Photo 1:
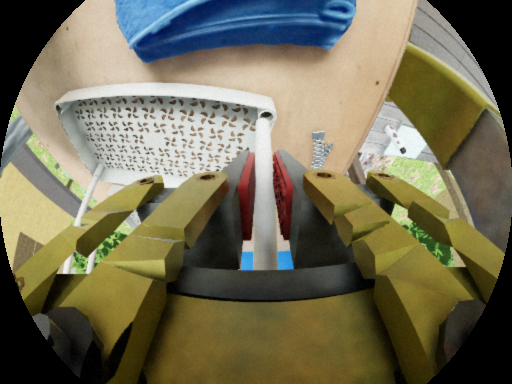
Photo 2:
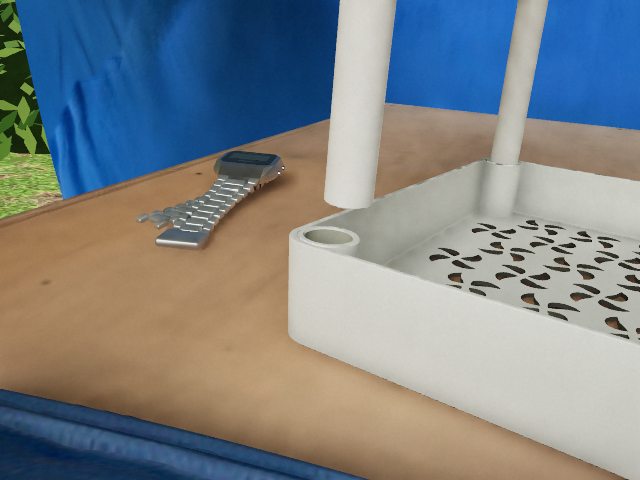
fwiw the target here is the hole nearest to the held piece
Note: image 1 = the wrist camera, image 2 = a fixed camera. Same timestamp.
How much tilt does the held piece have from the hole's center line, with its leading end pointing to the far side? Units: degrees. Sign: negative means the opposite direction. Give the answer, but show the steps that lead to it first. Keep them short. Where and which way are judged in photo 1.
Leading end at (262, 123)
50 mm back along its center line: (263, 161)
If it were straight, that would be at (265, 164)
The difference has a component of 2.9 px to the near side
At about 0.93 px/mm, that's 2.9 / 0.93 = 3.1 mm
Its back end leans asin(3.1 / 50) = 4° that way, so its leading end points to the far side
=> 4
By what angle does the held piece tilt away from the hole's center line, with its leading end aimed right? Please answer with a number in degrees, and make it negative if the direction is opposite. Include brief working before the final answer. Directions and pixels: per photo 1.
Leading end at (262, 123)
50 mm back along its center line: (263, 161)
If it were straight, that would be at (265, 164)
The difference has a component of 1.2 px left
At about 1.41 px/mm, that's 1.2 / 1.41 = 0.9 mm
Its back end leans asin(0.9 / 50) = 1° that way, so its leading end points right
=> 1
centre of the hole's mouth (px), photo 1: (266, 117)
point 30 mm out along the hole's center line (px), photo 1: (268, 137)
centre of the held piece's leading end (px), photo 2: (348, 201)
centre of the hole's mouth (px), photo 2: (328, 235)
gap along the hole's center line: 9.7 mm
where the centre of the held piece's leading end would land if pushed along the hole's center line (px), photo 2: (345, 238)
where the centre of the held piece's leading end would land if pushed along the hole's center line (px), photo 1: (262, 117)
